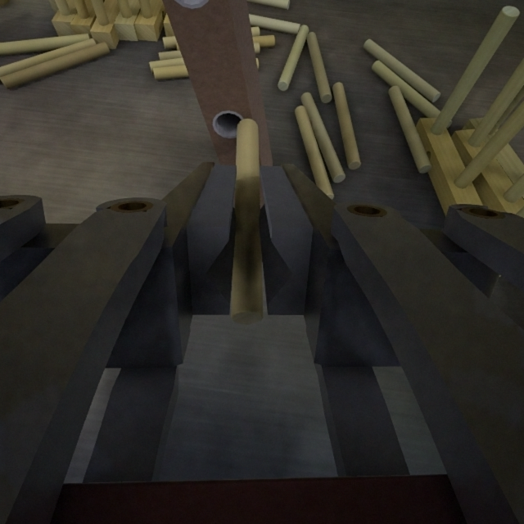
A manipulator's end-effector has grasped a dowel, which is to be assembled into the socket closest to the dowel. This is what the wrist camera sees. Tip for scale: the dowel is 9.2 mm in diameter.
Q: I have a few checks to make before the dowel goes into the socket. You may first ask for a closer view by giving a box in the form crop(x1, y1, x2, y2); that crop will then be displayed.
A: crop(210, 90, 330, 210)
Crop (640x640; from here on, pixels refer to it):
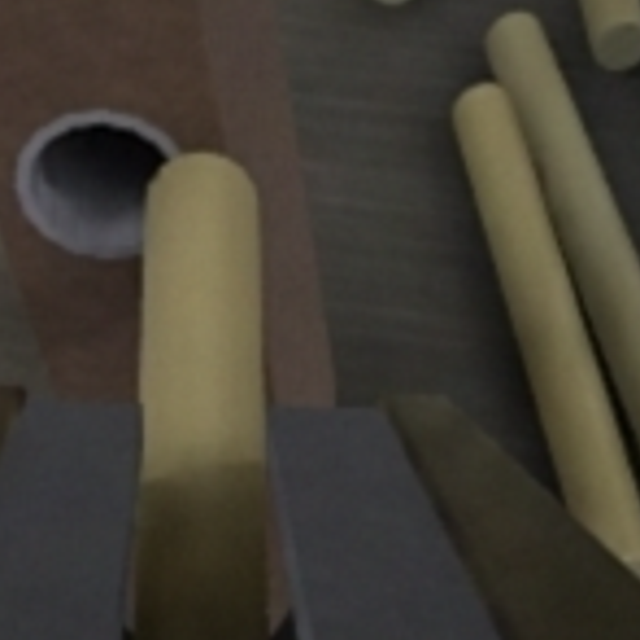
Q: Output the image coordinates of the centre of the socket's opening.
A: [104, 187]
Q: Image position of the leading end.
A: [202, 200]
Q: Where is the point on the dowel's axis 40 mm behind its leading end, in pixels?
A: [201, 537]
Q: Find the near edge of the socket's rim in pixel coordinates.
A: [104, 122]
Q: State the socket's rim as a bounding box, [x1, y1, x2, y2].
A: [29, 123, 178, 247]
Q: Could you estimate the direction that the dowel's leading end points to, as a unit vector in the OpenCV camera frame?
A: [-0.02, -0.82, 0.57]
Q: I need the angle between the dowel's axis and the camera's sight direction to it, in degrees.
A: 34°
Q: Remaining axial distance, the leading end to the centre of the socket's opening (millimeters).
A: 2.0 mm
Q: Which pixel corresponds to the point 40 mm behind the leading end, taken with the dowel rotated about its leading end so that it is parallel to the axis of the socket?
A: [197, 582]
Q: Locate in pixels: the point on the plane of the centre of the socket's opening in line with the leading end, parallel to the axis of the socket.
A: [202, 184]
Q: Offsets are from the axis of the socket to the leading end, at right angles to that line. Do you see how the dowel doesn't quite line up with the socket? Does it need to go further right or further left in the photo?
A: It needs to go further left.
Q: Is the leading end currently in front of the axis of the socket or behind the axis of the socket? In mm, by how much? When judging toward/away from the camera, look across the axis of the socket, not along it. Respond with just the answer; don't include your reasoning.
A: in front, 1.0 mm
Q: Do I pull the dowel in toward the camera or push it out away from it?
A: Push it out away from the camera, 1.0 mm.
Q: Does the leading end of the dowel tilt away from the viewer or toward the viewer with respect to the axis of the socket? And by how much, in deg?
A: away, 7°
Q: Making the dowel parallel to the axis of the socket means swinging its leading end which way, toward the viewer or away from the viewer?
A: toward
